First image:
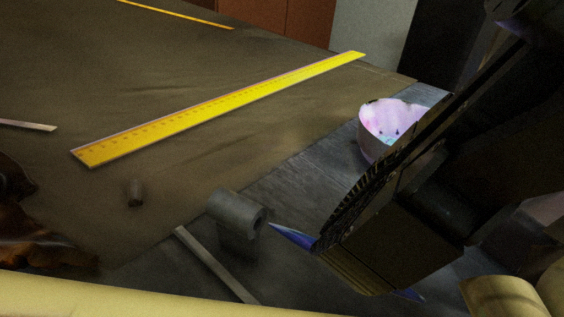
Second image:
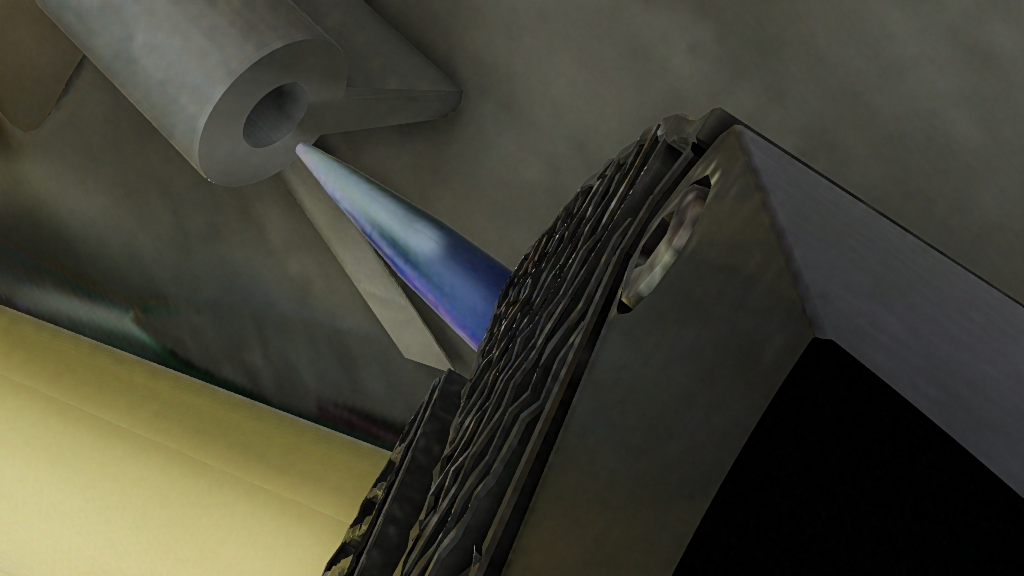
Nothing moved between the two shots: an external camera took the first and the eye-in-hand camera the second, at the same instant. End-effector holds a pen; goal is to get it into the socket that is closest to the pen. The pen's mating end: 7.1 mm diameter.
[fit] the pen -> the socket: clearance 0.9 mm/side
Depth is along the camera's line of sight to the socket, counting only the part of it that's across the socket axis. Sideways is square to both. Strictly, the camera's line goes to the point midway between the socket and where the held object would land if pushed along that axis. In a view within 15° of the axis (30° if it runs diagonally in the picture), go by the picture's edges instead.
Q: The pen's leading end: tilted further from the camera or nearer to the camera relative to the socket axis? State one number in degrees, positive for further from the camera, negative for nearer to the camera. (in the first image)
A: -4.0
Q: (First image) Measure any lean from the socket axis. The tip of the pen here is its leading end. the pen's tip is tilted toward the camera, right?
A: yes
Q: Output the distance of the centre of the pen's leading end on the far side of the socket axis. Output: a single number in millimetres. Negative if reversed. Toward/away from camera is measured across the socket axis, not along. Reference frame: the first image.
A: -1.9
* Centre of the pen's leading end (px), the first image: (268, 223)
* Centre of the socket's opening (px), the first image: (257, 223)
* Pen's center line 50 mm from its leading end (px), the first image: (353, 265)
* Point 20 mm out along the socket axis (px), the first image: (288, 239)
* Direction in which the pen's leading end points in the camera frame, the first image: [-0.88, -0.37, 0.31]
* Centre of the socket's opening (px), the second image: (276, 115)
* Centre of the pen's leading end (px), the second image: (299, 146)
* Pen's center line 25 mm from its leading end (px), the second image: (480, 298)
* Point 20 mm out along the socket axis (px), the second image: (401, 237)
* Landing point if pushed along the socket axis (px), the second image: (260, 107)
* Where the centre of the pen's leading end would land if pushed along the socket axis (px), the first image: (258, 218)
